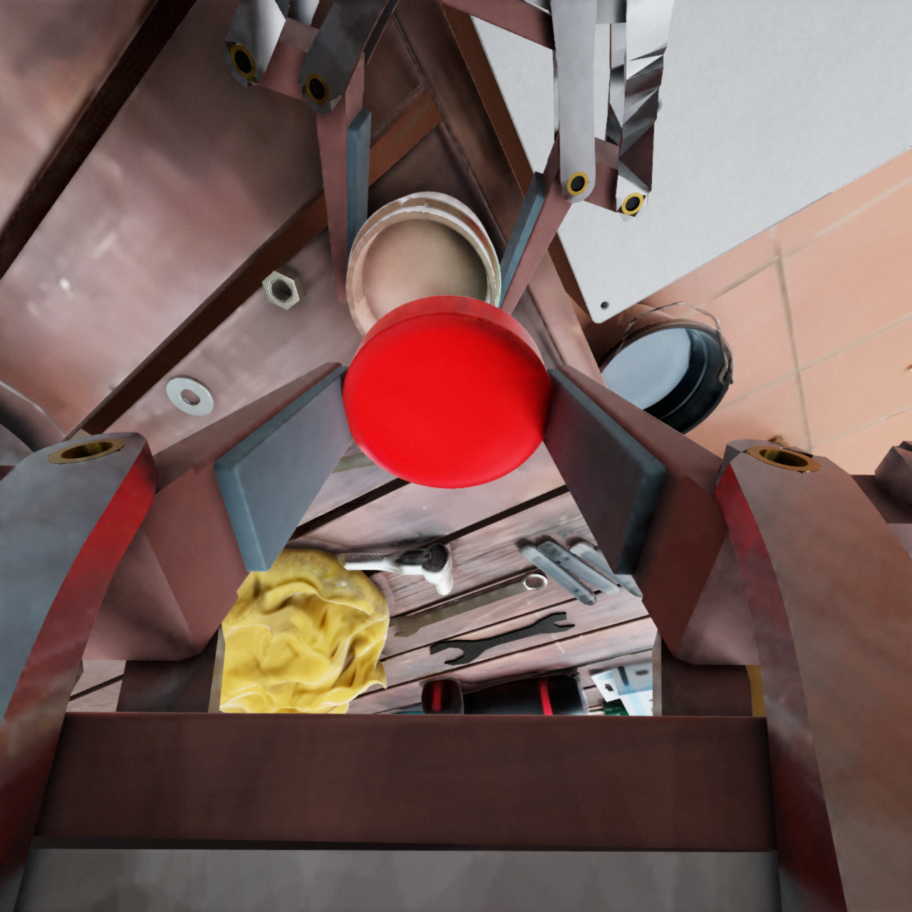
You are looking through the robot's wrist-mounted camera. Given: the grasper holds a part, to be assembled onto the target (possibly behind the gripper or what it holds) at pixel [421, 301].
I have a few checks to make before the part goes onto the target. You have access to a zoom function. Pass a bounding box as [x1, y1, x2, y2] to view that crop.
[200, 70, 670, 540]
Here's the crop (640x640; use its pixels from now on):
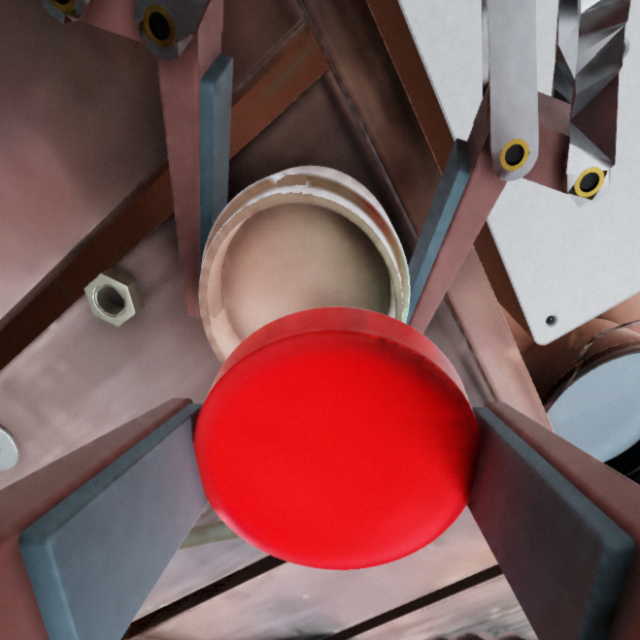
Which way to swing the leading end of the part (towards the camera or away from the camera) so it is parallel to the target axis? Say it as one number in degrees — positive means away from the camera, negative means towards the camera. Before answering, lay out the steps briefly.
If it were straight, the part would be seen about 28° from end-on
It's seen about 32° from end-on
Its rear end leans 32 - 28 = 4° away from the camera, so its leading end points towards the camera
Answer: +4
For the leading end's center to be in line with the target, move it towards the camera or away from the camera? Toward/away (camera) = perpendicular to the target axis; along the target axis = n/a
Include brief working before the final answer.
Leading end at (338, 440), target at (301, 314)
Gap along the axis ≈ 34.5 mm
Pushed straight on, it lands at (340, 379)
Its miss has a component of 57.5 px away from the camera
Scale that way ≈ 3.85 px/mm
Offset = 57.5 / 3.85 = 14.9 mm
Answer: towards
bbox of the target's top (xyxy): [198, 192, 403, 409]
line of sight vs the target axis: 16°
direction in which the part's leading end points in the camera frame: [0.01, -0.67, 0.74]
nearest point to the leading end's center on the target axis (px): (288, 363)
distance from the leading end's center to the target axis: 19.3 mm
